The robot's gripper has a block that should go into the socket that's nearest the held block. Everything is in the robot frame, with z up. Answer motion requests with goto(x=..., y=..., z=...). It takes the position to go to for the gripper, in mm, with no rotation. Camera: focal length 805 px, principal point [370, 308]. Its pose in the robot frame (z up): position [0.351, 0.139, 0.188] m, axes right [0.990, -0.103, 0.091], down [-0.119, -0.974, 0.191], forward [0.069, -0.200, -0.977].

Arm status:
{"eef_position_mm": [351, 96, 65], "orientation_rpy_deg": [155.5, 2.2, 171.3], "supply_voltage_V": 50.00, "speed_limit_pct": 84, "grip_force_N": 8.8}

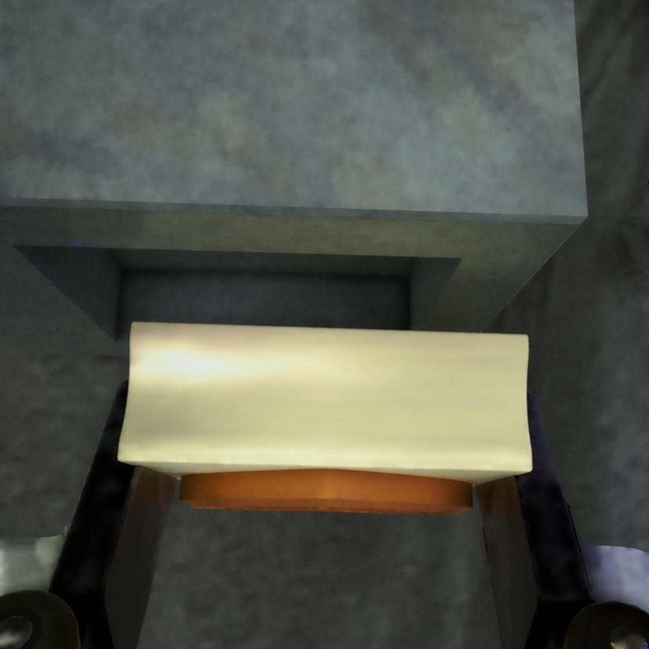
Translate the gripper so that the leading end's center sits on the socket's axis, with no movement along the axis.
goto(x=340, y=102, z=74)
